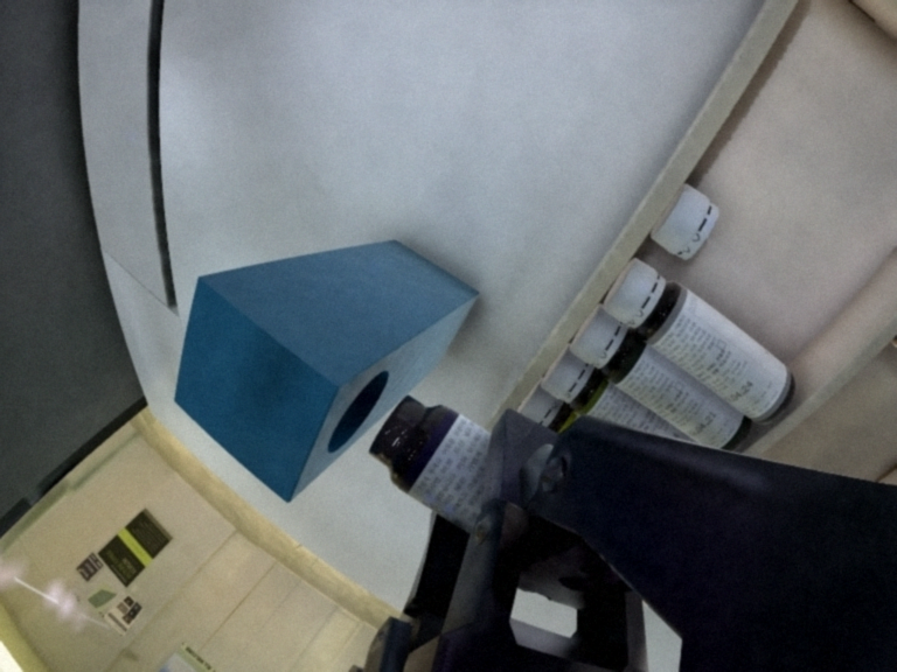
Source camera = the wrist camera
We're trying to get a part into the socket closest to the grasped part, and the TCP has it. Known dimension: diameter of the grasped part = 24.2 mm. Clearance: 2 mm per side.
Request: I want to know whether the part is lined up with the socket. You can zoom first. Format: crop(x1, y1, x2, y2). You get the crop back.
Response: crop(230, 310, 510, 590)
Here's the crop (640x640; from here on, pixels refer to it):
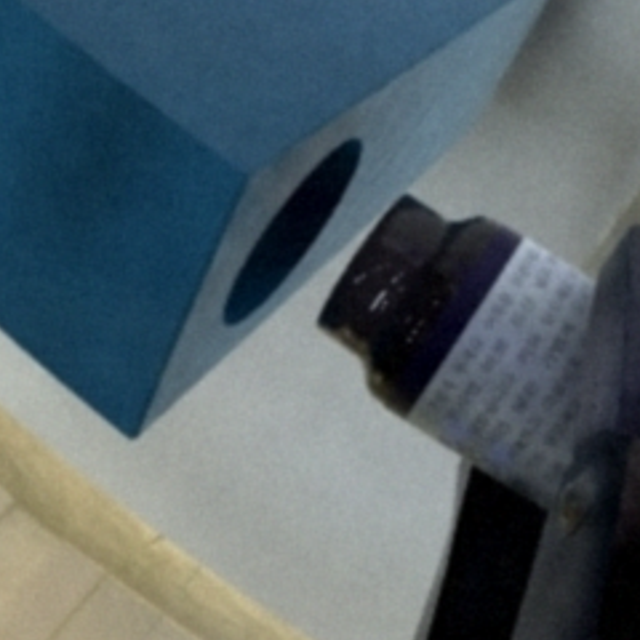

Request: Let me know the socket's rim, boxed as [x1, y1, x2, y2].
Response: [222, 138, 362, 326]

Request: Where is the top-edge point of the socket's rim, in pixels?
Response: (361, 140)

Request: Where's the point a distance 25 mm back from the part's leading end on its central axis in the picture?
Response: (553, 384)

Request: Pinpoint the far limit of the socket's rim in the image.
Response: (312, 245)

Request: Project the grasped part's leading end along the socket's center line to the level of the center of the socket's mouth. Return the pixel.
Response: (289, 209)

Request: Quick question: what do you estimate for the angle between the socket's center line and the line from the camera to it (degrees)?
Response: 78°

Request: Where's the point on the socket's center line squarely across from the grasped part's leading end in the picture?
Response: (362, 281)

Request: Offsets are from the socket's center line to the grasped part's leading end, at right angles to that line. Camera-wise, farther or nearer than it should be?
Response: Nearer

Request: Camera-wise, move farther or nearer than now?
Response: Farther

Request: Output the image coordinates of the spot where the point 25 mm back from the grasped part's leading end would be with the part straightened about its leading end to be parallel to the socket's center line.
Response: (550, 389)

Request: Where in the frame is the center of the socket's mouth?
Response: (294, 233)

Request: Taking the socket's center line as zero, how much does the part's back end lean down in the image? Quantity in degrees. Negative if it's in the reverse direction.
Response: -1

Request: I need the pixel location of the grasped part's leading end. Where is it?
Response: (362, 261)

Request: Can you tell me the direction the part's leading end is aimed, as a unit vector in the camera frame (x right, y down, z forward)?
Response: [-0.84, -0.53, 0.11]

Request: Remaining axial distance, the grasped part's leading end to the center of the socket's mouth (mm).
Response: 10.2 mm

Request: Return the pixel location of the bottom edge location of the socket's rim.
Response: (228, 326)
